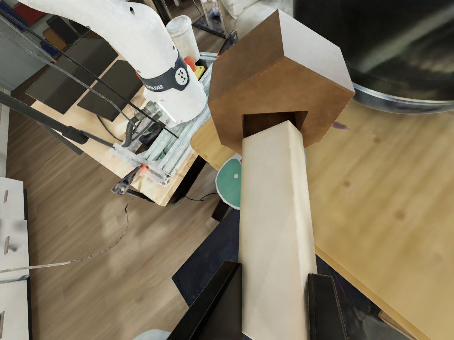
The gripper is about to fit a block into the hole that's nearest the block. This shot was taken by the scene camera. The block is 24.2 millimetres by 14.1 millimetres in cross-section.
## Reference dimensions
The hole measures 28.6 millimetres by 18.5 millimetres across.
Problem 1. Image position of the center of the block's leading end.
(270,136)
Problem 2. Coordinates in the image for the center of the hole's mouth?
(271,126)
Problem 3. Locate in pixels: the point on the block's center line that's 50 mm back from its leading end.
(274,252)
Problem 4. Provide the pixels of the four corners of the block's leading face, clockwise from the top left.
(241,138), (288,118), (302,134), (257,148)
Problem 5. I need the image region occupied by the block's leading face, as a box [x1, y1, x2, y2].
[241, 118, 302, 148]
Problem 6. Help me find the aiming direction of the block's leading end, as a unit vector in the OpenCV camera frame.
[0.06, -0.94, 0.33]
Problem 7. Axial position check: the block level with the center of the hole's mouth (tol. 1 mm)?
no
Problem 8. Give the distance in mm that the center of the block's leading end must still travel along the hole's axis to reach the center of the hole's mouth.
5.8 mm
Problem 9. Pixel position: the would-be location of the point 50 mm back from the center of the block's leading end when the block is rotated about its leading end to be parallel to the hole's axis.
(277,253)
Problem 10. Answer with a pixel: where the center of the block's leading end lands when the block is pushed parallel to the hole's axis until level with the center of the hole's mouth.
(270,126)
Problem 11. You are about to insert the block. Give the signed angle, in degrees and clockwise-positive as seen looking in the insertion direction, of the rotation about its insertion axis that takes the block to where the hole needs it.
+36°
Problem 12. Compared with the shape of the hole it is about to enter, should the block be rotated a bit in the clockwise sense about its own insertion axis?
Yes
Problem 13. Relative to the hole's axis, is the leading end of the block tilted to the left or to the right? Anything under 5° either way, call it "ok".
ok
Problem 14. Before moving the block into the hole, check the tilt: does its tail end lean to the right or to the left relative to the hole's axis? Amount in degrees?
left, 1°
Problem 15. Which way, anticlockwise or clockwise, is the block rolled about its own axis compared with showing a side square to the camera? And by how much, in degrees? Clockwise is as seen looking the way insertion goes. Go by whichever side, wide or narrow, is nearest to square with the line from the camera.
anticlockwise, 29°
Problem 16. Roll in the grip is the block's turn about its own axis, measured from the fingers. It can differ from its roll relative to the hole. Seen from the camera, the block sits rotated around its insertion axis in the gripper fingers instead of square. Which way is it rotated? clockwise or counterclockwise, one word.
counterclockwise
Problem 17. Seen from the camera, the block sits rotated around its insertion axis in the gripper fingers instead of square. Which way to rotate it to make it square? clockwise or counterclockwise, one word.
clockwise
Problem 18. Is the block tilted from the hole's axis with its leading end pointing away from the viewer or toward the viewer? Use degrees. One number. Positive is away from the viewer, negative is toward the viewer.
-3
